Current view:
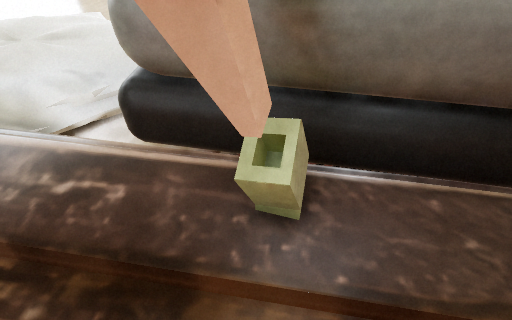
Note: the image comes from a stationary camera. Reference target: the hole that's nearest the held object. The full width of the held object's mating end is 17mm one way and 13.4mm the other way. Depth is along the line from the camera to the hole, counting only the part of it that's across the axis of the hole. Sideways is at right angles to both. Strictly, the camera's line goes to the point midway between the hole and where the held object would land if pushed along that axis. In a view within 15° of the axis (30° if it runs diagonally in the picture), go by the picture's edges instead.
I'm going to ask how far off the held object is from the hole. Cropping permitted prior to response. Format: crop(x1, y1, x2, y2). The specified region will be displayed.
crop(110, 0, 330, 220)
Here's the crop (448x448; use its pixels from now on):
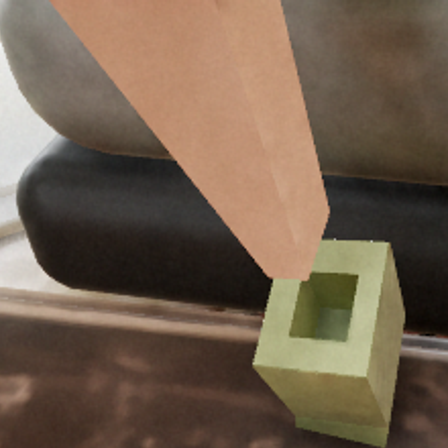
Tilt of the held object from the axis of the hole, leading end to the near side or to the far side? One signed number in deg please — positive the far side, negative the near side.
-7
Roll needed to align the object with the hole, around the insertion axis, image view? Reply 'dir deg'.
ccw 3
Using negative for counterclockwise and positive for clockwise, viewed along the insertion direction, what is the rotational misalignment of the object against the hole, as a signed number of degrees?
+3°
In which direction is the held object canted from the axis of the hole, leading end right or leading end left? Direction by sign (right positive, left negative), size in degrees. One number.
+1
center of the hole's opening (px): [324, 305]
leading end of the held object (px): [299, 244]
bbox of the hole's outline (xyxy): [288, 271, 359, 342]
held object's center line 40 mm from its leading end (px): [219, 81]
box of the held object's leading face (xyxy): [268, 211, 330, 280]
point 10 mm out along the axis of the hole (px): [314, 285]
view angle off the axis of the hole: 29°
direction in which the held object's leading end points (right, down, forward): [0.30, 0.50, 0.81]
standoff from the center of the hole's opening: 27.2 mm
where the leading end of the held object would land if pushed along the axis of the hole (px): [327, 304]
